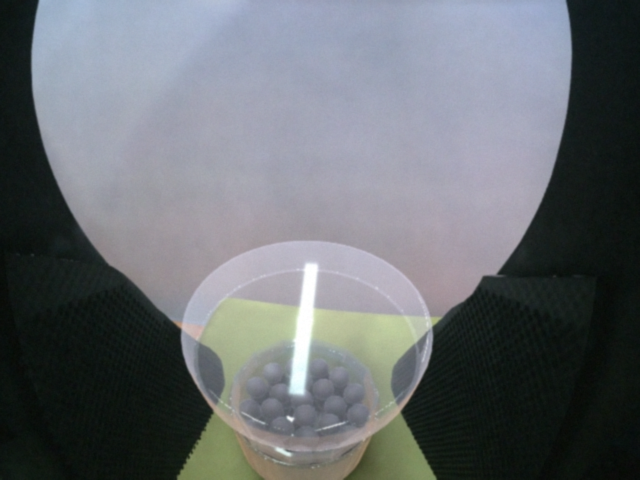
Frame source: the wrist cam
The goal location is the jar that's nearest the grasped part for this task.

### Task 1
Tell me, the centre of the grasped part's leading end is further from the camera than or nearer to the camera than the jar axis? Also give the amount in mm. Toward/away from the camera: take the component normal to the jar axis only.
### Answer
nearer, 7 mm
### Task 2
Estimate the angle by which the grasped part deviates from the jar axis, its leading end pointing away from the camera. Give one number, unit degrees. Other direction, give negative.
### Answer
6
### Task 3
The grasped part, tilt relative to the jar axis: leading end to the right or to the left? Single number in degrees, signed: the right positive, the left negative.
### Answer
1
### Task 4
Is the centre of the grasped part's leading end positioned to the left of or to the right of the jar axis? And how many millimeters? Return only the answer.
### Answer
0 mm
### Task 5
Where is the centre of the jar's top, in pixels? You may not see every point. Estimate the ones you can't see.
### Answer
(304, 389)
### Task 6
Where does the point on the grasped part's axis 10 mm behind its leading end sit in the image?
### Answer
(306, 314)
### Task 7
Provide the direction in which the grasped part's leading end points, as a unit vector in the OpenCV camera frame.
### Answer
[-0.03, 0.84, 0.54]
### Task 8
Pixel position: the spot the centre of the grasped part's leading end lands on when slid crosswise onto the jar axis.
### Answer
(305, 321)
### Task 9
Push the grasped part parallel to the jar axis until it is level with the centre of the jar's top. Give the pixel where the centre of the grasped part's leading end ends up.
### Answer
(305, 405)
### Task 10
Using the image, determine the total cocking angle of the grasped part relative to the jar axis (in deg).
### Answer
6 deg
